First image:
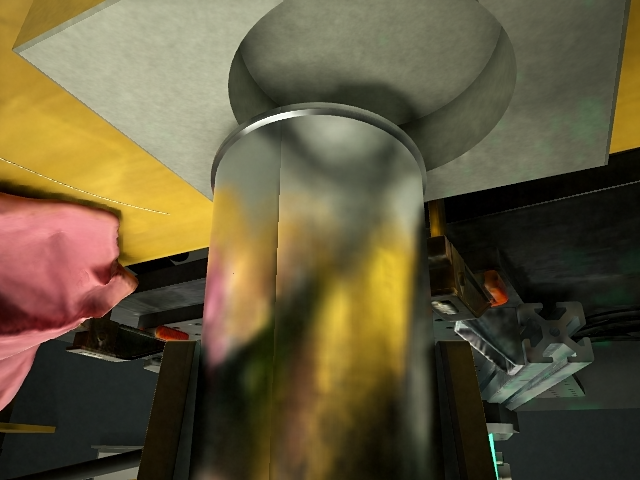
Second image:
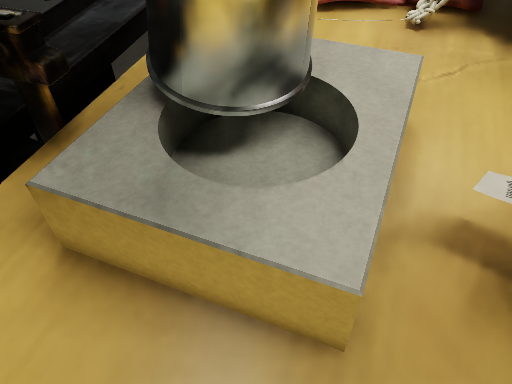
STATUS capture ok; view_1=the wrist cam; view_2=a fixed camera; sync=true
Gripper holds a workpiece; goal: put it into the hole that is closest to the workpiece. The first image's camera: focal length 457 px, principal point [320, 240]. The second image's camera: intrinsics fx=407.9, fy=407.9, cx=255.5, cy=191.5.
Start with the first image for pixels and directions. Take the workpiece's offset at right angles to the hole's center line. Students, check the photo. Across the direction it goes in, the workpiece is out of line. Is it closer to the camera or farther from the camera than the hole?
Farther
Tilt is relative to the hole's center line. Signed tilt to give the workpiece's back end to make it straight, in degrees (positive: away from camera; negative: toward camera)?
+9.4°
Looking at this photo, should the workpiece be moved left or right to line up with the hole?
It should be moved right.
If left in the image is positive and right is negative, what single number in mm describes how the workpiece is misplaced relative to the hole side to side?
+14 mm
